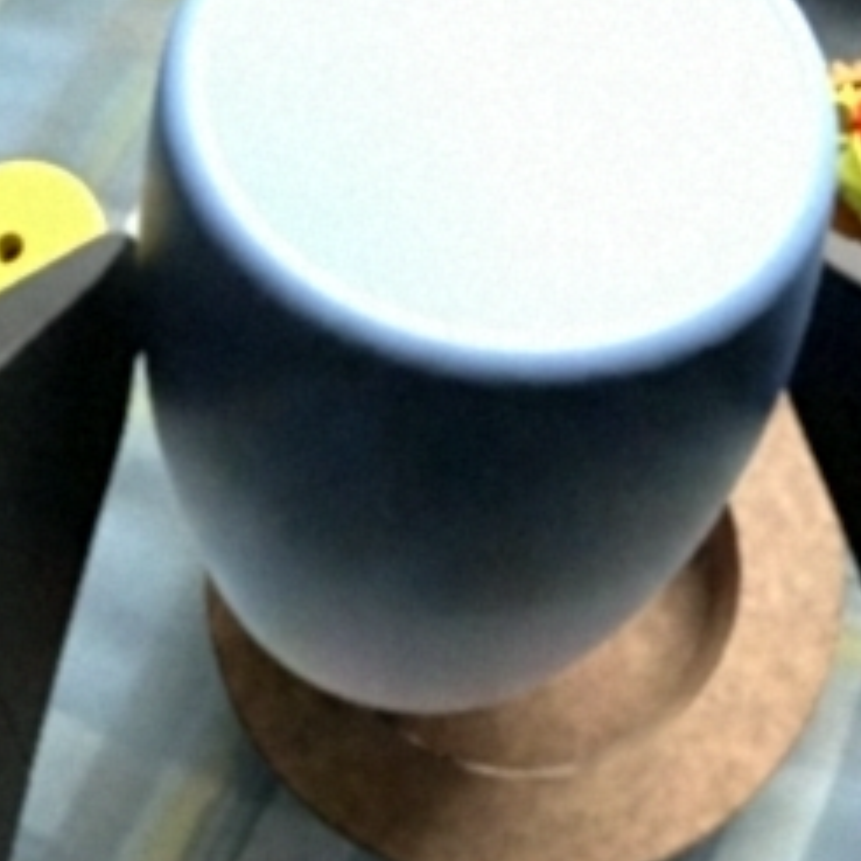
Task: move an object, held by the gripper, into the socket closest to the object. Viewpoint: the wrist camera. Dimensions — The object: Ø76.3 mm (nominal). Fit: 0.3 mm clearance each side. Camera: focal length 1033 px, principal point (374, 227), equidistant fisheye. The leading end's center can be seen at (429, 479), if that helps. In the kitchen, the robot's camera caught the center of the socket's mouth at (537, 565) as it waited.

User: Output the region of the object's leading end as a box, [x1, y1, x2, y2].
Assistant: [197, 274, 657, 713]

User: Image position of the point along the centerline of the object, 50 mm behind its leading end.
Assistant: (454, 357)

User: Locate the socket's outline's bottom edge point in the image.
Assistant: (543, 777)

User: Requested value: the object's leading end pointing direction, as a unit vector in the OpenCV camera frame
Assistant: [-0.01, 0.51, 0.86]

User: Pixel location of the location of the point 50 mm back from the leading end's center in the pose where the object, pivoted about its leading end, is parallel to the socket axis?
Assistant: (446, 388)

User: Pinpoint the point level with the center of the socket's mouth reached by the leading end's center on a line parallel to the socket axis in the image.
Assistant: (425, 502)

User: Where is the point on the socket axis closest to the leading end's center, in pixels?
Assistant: (554, 548)

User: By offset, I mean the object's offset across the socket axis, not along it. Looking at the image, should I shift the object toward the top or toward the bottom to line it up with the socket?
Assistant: Shift it toward the bottom of the image.

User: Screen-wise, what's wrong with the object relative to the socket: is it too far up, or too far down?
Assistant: It's too far up on the screen.

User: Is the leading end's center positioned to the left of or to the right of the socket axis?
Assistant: left

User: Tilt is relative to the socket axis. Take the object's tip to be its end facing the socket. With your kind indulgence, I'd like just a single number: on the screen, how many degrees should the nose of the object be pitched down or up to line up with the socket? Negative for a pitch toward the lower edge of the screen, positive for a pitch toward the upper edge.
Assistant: +4°

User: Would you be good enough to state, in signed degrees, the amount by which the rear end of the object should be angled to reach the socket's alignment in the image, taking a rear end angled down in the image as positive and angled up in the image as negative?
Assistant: +4°

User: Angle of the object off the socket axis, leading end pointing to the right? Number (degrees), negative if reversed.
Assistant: -1
